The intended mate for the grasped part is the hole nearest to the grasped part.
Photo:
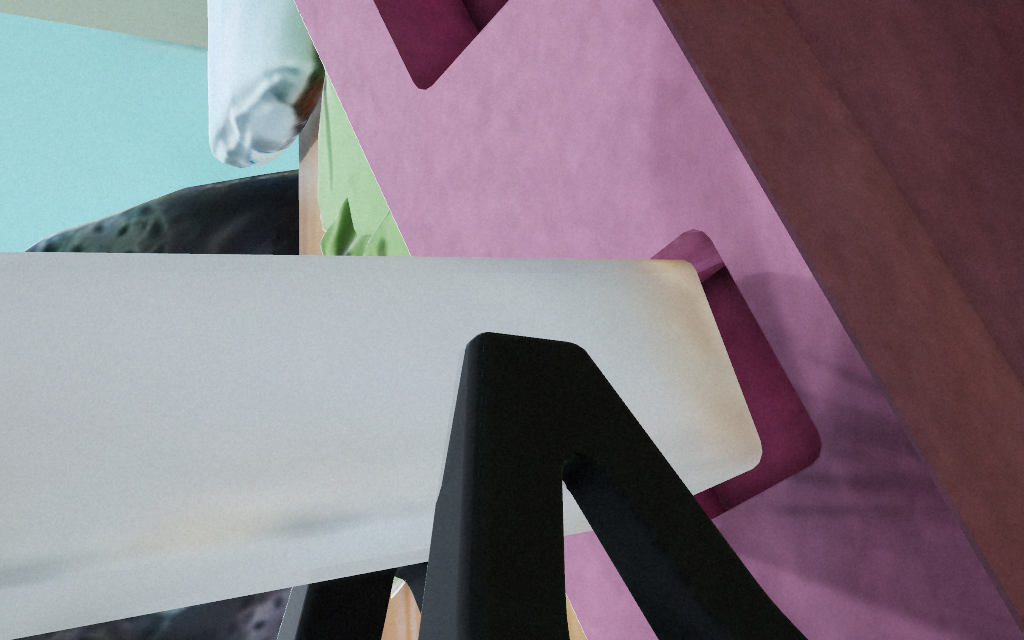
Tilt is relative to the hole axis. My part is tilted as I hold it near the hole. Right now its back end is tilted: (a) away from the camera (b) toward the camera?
a
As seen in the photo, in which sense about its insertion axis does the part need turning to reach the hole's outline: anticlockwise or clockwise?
anticlockwise
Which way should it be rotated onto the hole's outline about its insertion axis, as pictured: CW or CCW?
CCW
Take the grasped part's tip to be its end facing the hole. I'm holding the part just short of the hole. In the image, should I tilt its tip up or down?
Up
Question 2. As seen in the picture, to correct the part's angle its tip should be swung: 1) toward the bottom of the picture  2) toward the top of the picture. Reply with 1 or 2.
2
